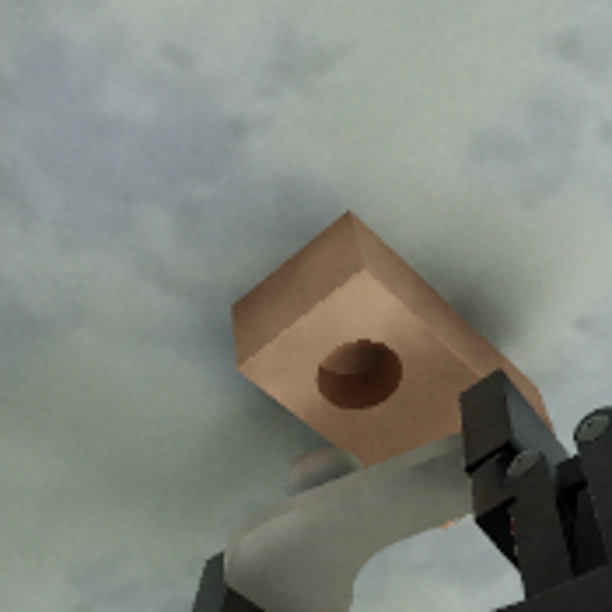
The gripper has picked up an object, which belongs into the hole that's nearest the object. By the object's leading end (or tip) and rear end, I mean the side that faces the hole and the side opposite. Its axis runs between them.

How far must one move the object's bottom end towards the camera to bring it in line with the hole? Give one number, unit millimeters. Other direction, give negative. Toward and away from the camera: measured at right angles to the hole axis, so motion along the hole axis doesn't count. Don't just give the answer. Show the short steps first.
Leading end at (321, 467), hole at (359, 375)
Gap along the axis ≈ 16.3 mm
Pushed straight in, it lands at (310, 399)
Its miss has a component of 13.9 px further from the camera
Scale that way ≈ 4.81 px/mm
Offset = 13.9 / 4.81 = 2.9 mm
Answer: 2.9

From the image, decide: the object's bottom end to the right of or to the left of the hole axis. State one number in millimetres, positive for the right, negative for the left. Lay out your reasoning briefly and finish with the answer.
Leading end at (321, 467), hole at (359, 375)
Gap along the axis ≈ 16.3 mm
Pushed straight in, it lands at (310, 399)
Its miss has a component of 52.6 px to the left
Scale that way ≈ 6.21 px/mm
Offset = 52.6 / 6.21 = 8.5 mm
Answer: -8.5

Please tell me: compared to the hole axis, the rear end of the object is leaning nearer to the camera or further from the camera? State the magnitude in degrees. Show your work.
If it were straight, the object would be seen about 43° from end-on
It's seen about 44° from end-on
Its rear end leans 44 - 43 = 1° further from the camera, so its leading end points nearer to the camera
Answer: further, 1°

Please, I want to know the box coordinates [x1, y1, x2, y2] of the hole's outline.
[316, 340, 402, 409]

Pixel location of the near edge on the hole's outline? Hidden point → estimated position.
(353, 341)

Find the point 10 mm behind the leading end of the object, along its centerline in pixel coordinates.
(330, 513)

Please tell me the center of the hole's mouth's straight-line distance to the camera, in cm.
19.9 cm

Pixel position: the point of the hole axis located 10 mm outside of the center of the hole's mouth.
(368, 415)

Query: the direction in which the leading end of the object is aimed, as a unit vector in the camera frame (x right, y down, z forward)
[-0.16, -0.66, 0.73]

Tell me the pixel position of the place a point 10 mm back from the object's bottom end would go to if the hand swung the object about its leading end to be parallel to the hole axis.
(329, 512)

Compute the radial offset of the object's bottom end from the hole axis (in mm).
8.9 mm
